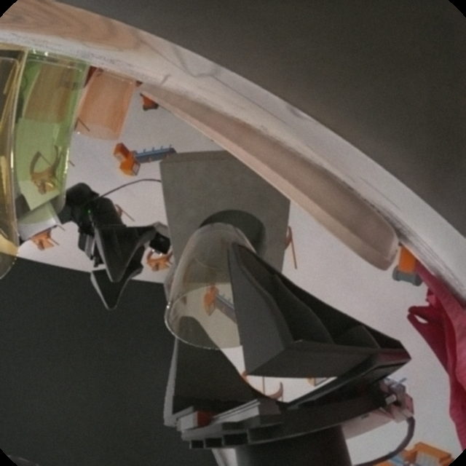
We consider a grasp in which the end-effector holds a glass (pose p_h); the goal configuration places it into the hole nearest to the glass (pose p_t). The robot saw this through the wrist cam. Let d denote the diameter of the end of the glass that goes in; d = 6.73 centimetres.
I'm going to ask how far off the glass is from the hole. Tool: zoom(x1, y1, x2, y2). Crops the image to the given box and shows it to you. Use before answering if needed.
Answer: zoom(110, 180, 310, 380)
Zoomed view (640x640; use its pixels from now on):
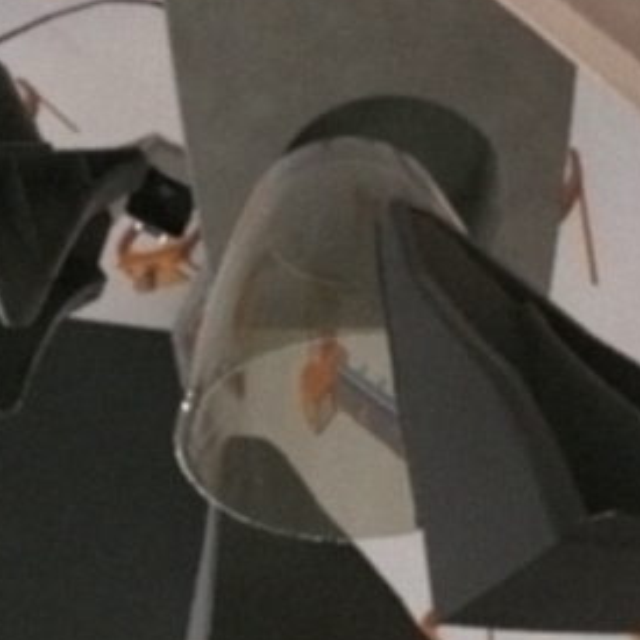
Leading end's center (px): [345, 220]
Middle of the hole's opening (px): [389, 204]
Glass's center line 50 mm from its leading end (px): [354, 351]
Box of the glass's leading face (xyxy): [249, 136, 441, 291]
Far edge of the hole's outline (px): [385, 295]
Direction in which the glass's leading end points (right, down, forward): [-0.09, -0.54, 0.84]
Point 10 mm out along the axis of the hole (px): [390, 222]
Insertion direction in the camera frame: [-0.02, -0.48, 0.87]
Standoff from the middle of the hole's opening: 13.1 mm
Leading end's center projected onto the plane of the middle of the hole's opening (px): [347, 196]

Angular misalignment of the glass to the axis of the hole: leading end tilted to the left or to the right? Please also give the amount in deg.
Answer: Left, 4°

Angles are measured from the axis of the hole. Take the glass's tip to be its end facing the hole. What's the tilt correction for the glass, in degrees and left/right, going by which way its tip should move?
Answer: 4° right

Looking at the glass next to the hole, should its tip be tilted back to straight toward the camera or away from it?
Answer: Its tip should be tilted back away from the camera.

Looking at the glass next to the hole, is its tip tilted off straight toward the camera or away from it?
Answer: Its tip is tilted off toward the camera.
